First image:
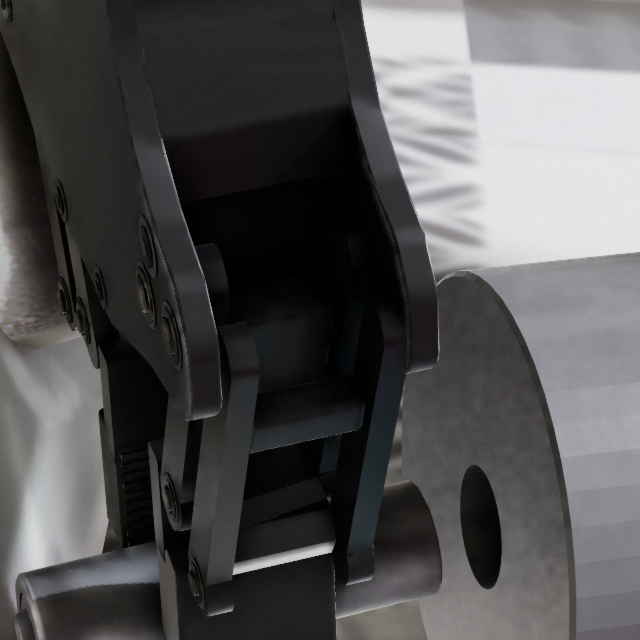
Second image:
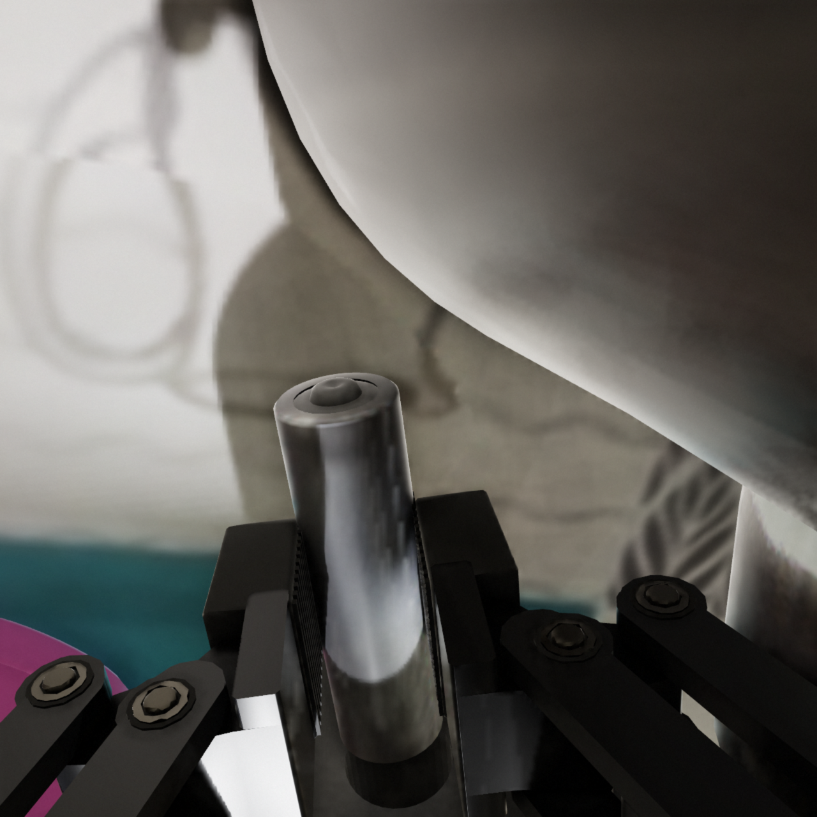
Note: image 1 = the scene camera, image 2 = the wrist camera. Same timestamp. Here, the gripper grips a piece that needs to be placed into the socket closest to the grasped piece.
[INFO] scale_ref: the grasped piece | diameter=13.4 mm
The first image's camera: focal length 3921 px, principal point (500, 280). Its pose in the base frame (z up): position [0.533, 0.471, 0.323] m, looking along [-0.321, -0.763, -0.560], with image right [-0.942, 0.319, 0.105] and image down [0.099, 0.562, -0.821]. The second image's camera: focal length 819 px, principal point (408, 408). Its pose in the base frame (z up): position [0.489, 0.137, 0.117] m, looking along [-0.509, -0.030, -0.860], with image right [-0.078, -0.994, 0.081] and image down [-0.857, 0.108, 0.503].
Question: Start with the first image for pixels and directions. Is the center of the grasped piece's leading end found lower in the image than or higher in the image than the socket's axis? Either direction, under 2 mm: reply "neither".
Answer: neither

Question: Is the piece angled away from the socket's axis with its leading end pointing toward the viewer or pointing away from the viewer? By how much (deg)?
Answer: 3 deg toward

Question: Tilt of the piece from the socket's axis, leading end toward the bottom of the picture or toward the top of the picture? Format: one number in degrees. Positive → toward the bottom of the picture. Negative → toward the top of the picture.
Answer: -6

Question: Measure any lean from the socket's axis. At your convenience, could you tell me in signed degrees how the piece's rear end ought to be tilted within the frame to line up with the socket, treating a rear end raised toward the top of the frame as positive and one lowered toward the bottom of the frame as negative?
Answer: +6°
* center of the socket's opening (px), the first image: (480, 527)
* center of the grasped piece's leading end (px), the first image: (424, 536)
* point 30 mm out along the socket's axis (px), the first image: (230, 558)
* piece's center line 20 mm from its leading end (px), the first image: (258, 576)
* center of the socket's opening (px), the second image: (398, 758)
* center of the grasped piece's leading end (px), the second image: (391, 724)
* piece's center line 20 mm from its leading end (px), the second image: (370, 598)
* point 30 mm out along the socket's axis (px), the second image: (376, 591)
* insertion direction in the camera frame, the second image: [0.08, 0.86, 0.51]
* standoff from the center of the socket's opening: 0.69 cm
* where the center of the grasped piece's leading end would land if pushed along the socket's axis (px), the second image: (396, 758)
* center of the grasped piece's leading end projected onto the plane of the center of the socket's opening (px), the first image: (481, 529)

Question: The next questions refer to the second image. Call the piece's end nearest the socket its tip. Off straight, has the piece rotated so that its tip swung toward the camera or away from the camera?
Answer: Toward the camera

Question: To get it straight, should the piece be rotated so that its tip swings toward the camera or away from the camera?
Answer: Away from the camera
